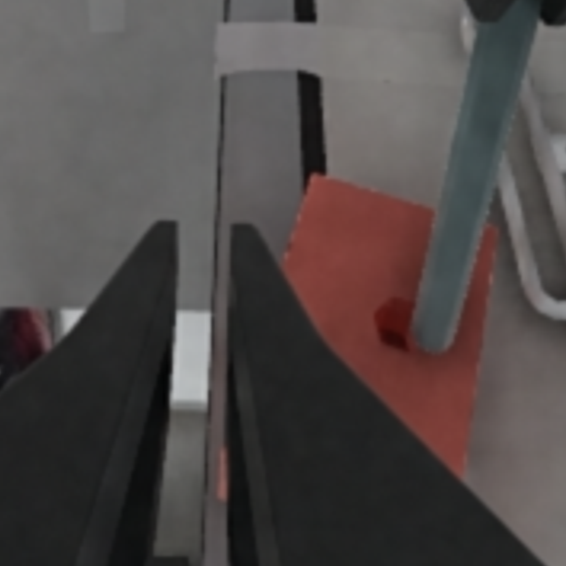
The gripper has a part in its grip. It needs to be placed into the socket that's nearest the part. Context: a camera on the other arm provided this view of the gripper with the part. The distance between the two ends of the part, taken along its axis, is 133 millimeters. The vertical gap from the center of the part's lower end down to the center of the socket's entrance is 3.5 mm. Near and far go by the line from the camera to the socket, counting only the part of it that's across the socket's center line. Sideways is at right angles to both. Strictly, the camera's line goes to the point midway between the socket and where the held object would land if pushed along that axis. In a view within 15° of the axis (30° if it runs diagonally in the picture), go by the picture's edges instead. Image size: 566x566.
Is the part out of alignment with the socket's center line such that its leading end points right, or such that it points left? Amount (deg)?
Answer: 9 degrees right
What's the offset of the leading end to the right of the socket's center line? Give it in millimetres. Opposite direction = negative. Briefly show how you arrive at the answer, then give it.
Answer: Leading end at [431, 336], socket at [400, 323]
Gap along the axis ≈ 3.5 mm
Pushed straight in, it lands at [427, 342]
Its miss has a component of 32.9 px right
Scale that way ≈ 5.03 px/mm
Offset = 32.9 / 5.03 = 6.5 mm
So: 6.5
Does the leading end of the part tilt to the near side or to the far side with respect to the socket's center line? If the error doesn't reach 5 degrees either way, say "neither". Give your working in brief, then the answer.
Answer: If it were straight, the part would be seen about 25° from end-on
It's seen about 39° from end-on
Its tail end leans 39 - 25 = 14° to the far side, so its leading end points to the near side
So: near side
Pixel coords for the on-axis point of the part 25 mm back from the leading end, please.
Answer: [452, 251]
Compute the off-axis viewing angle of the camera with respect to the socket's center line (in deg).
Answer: 25
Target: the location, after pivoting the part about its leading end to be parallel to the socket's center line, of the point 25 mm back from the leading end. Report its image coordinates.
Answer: [460, 284]
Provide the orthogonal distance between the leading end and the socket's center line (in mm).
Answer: 6.6
